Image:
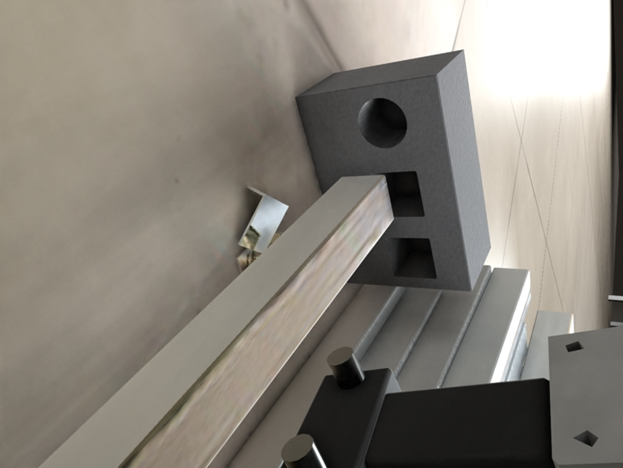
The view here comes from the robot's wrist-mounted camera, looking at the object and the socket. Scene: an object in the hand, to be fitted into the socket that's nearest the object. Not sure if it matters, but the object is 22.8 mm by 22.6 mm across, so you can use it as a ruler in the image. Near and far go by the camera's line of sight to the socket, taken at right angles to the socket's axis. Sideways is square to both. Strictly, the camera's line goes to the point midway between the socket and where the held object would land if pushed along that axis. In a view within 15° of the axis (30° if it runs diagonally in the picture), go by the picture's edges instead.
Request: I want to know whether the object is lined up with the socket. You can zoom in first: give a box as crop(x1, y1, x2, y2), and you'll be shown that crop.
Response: crop(280, 80, 480, 280)
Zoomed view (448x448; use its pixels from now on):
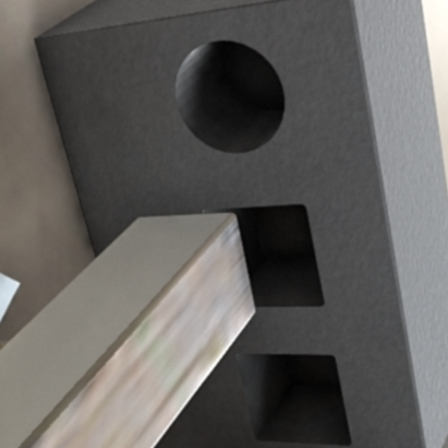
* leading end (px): [195, 265]
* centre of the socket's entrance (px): [263, 257]
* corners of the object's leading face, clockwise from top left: [135, 217], [235, 212], [255, 314], [159, 314]
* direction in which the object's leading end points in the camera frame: [0.47, -0.48, 0.74]
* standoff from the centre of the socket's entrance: 28.1 mm
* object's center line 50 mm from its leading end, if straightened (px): [84, 392]
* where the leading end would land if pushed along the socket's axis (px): [244, 209]
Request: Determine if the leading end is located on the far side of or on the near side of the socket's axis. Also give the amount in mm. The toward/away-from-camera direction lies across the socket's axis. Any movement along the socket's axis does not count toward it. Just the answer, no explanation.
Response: near side, 6.9 mm
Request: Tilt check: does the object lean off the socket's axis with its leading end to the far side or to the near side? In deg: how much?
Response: far side, 1°
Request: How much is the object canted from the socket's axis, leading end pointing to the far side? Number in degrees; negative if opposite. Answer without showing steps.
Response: 1
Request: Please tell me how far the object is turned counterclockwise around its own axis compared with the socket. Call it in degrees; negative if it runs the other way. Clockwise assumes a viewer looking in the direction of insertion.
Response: -1
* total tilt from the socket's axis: 1°
